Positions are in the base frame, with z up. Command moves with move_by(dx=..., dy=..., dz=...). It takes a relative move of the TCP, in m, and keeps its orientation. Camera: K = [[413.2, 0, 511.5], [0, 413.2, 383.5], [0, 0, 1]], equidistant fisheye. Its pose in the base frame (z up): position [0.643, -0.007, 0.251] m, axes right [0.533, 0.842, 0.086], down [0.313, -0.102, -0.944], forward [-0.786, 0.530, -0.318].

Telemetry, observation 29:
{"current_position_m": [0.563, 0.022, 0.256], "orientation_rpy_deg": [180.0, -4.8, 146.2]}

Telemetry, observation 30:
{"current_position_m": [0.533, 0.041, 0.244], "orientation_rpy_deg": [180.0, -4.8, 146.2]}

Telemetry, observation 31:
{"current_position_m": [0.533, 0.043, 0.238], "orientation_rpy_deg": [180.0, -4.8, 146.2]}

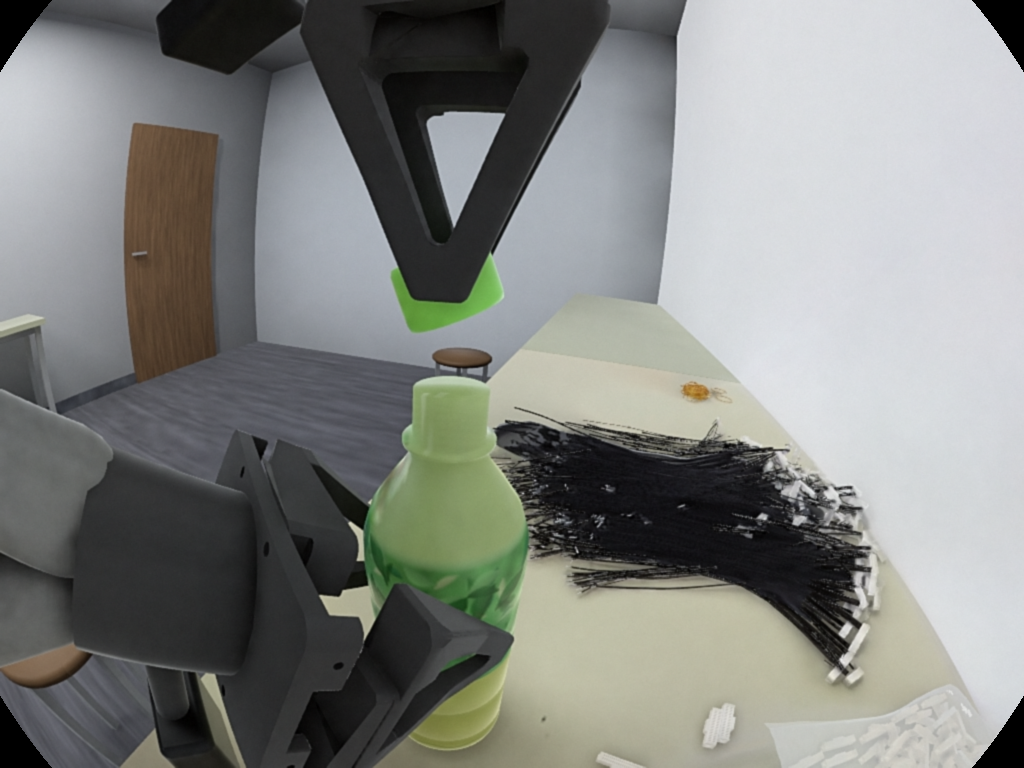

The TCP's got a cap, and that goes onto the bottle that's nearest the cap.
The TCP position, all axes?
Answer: [0.533, 0.043, 0.238]
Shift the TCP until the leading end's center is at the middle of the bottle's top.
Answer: move_by(dx=0.000, dy=0.000, dz=-0.024)
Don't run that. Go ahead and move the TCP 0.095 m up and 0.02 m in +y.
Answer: move_by(dx=0.000, dy=0.020, dz=0.095)
